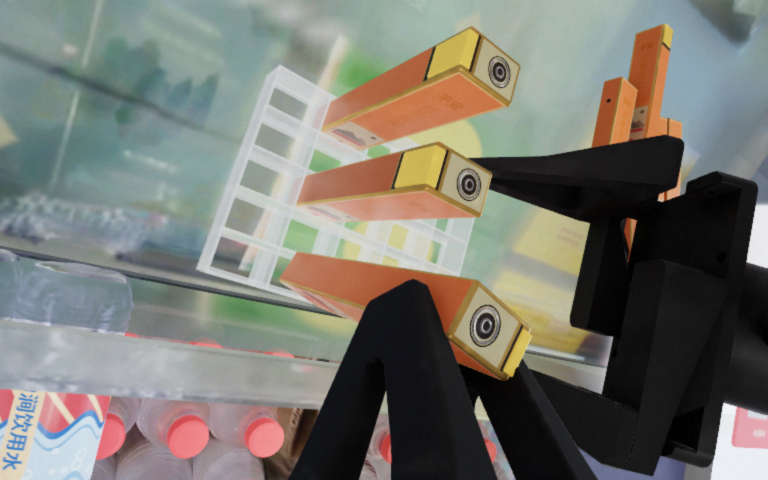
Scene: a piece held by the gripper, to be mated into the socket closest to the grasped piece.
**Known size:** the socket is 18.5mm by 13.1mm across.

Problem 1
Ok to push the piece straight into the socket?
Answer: Not yet. Turn the piece 16 degrees counterclockwise, as seen from its rear end. Then push it straight in.

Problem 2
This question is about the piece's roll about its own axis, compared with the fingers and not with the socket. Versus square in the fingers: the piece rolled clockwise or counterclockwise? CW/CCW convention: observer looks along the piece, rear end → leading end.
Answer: Clockwise
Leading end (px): [308, 279]
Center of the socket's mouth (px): [300, 276]
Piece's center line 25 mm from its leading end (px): [343, 289]
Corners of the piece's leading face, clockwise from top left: [297, 250], [337, 279], [319, 308], [277, 280]
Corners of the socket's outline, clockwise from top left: [281, 249], [329, 266], [317, 302], [268, 288]
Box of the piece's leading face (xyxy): [277, 250, 337, 308]
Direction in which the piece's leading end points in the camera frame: [-0.53, -0.04, 0.84]
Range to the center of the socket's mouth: 15.6 cm
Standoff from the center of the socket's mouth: 7 mm
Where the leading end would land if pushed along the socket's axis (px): [300, 277]
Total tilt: 1 degree
